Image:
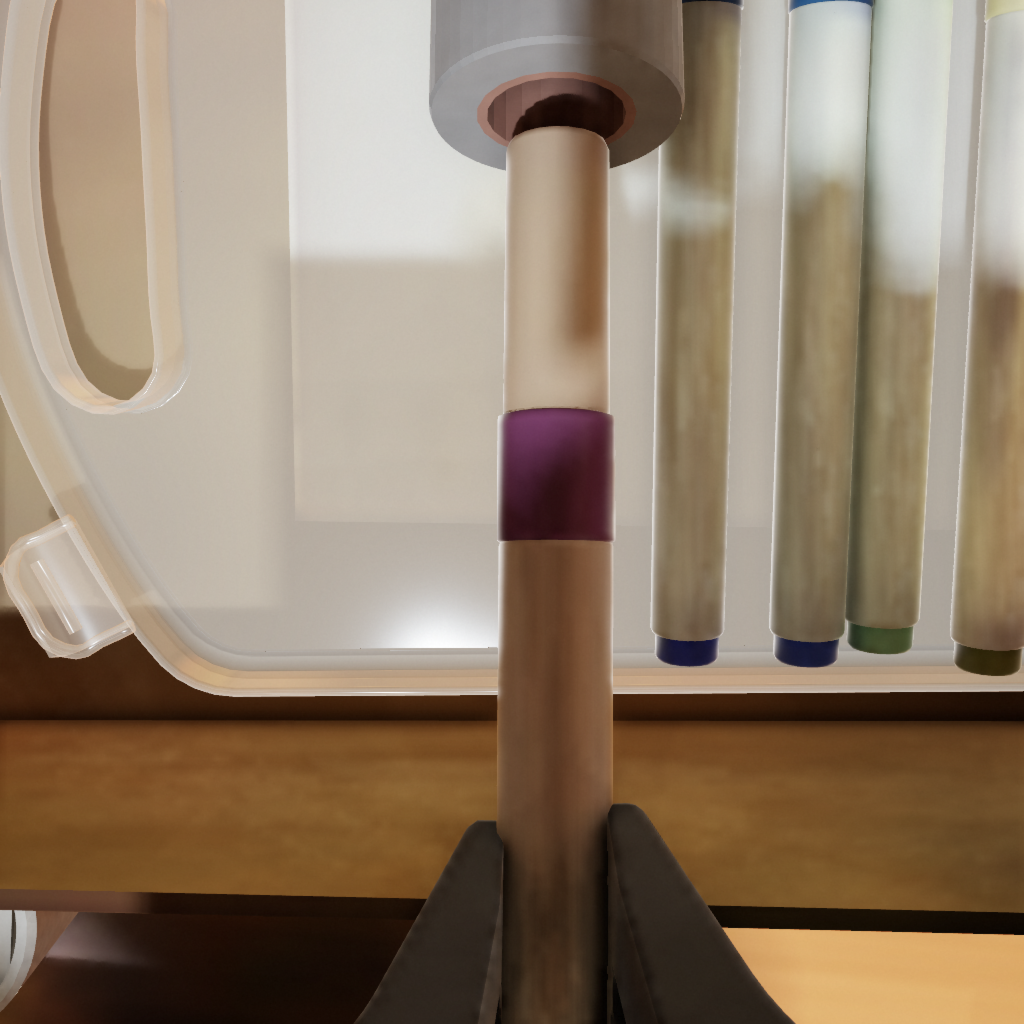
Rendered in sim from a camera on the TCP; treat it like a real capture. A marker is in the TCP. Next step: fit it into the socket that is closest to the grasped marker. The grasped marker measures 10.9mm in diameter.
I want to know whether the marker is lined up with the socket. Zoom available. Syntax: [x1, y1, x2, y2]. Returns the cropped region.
[310, 0, 880, 570]
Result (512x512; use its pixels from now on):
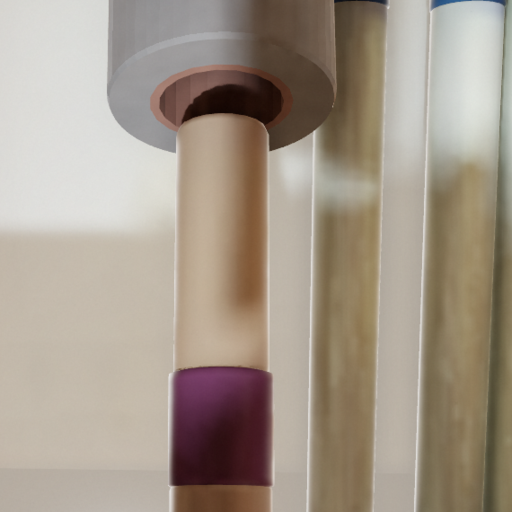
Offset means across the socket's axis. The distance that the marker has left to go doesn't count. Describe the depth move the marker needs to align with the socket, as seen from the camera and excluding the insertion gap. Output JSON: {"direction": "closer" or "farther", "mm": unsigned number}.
{"direction": "farther", "mm": 1}
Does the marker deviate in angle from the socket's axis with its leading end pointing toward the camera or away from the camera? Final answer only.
Toward
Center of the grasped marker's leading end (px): (222, 127)
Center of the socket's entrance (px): (221, 104)
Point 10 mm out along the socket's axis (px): (221, 191)
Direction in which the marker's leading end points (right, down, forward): [0.01, -1.00, 0.08]
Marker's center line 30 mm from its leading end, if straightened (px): (223, 403)
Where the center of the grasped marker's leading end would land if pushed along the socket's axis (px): (222, 100)
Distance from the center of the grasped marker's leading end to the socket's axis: 1 mm
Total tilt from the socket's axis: 7°
